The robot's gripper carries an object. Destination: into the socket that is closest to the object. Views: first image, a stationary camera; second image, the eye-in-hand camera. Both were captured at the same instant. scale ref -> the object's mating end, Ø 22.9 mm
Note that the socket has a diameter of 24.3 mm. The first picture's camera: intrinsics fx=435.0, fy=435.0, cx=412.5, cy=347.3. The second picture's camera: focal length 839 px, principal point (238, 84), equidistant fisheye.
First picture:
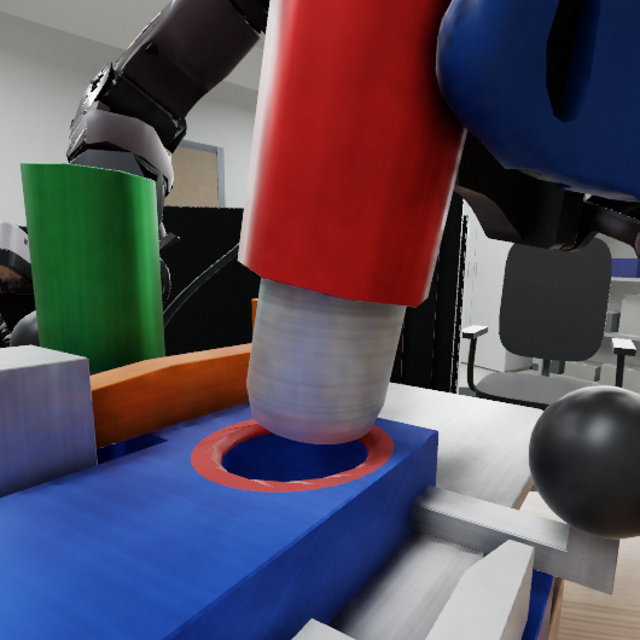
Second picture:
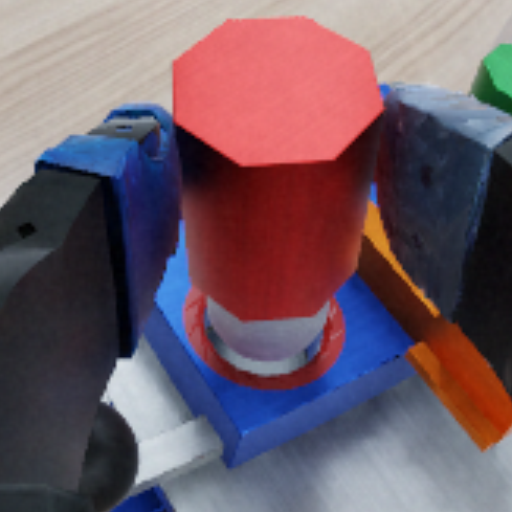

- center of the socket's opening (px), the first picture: (297, 444)
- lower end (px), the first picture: (313, 415)
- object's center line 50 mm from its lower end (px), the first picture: (371, 102)
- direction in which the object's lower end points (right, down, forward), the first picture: [-0.22, 0.94, 0.24]
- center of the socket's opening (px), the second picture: (265, 320)
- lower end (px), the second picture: (267, 315)
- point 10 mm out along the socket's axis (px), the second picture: (274, 290)
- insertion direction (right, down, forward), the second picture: [-0.15, 0.77, 0.62]
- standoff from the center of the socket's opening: 5.0 mm
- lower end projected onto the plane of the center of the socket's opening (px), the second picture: (262, 330)
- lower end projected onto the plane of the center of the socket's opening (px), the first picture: (313, 442)
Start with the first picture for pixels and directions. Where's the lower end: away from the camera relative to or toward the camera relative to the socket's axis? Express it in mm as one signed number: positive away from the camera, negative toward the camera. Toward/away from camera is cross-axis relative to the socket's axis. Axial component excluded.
0.3
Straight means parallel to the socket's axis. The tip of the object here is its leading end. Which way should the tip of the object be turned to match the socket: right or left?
Right
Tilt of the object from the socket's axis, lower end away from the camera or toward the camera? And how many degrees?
away, 7°
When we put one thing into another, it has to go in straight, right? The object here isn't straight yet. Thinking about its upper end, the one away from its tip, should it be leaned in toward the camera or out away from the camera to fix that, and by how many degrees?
Out away from the camera, 7 degrees.
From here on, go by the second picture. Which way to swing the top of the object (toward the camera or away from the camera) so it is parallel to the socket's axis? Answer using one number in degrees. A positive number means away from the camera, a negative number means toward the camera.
9
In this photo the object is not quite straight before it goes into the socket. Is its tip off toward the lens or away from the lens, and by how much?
Away from the lens, 9°
